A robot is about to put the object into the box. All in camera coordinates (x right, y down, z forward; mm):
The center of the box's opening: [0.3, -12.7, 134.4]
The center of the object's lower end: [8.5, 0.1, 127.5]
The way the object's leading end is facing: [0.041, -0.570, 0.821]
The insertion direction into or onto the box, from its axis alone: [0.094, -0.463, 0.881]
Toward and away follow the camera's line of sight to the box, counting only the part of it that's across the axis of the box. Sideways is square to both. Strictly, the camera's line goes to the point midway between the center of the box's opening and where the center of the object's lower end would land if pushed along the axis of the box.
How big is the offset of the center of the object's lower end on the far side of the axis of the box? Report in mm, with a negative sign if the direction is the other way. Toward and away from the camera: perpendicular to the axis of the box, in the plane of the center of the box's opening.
6.9
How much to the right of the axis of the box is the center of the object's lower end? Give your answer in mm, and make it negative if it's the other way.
10.2
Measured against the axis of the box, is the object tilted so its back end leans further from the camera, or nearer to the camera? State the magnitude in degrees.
6.6° further
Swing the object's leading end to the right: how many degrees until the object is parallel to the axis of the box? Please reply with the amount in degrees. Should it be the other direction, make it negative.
3.8
